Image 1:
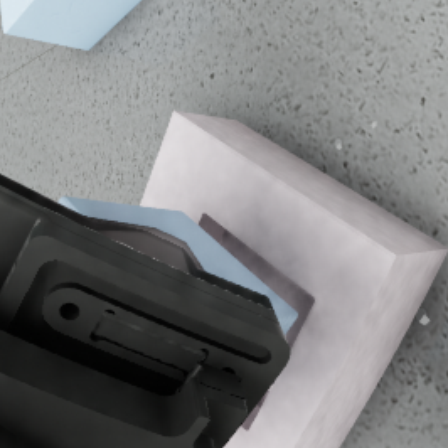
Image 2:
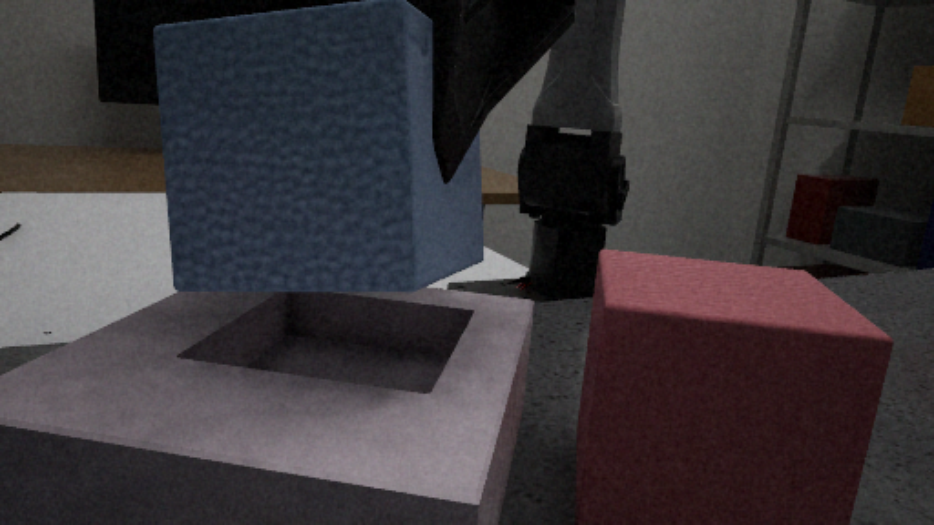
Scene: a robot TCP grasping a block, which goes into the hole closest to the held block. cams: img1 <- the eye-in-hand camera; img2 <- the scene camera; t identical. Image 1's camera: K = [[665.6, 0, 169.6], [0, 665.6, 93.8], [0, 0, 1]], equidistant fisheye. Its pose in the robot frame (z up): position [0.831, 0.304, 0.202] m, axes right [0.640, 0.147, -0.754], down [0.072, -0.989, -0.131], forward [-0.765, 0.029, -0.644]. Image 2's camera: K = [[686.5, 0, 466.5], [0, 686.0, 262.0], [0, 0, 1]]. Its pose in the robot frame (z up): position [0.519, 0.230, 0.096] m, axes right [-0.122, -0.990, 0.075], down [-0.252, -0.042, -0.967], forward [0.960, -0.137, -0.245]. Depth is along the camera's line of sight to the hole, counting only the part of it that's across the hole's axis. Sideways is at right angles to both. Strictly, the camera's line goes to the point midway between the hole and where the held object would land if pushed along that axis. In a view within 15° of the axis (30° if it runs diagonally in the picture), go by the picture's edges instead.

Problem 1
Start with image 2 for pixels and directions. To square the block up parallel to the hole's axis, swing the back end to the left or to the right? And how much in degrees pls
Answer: 5° right
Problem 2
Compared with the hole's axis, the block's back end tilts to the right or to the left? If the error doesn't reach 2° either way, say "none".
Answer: left
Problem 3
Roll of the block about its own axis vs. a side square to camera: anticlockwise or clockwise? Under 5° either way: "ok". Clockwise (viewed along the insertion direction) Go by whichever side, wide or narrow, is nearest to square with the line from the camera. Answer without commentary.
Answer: clockwise
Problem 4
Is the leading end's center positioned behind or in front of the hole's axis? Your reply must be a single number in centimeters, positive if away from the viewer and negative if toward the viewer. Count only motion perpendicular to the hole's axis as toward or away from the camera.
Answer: 0.00
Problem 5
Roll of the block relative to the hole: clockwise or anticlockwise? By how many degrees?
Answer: 5° clockwise
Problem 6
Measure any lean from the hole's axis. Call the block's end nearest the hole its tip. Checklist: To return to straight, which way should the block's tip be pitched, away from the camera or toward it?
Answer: The tip should be pitched 9° away from the camera.
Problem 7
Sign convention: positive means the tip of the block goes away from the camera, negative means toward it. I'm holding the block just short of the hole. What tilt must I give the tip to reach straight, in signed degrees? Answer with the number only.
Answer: 9
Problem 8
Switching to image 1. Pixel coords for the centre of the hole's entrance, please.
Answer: [225, 320]
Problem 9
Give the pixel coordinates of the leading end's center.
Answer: [195, 325]
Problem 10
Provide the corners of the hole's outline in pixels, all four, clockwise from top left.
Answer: [203, 211], [316, 298], [247, 432], [153, 336]
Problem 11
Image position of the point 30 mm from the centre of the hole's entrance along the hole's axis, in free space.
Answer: [158, 330]
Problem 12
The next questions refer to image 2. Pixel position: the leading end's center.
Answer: [347, 275]
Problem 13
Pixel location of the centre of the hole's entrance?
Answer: [345, 330]
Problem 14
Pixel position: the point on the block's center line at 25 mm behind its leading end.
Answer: [341, 171]
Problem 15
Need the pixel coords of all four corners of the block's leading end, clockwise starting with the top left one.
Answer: [171, 292], [301, 263], [485, 262], [416, 293]
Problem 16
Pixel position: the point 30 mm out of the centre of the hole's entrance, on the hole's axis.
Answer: [349, 211]
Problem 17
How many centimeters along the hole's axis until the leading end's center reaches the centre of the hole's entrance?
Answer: 1.41 cm
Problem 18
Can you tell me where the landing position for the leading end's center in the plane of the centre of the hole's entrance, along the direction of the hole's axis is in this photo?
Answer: [345, 330]
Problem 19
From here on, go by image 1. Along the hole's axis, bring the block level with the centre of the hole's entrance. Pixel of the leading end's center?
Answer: [225, 320]
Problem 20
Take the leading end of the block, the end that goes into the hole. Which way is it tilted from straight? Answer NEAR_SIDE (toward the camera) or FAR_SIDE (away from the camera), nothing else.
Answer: FAR_SIDE
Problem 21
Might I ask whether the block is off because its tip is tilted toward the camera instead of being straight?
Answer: No
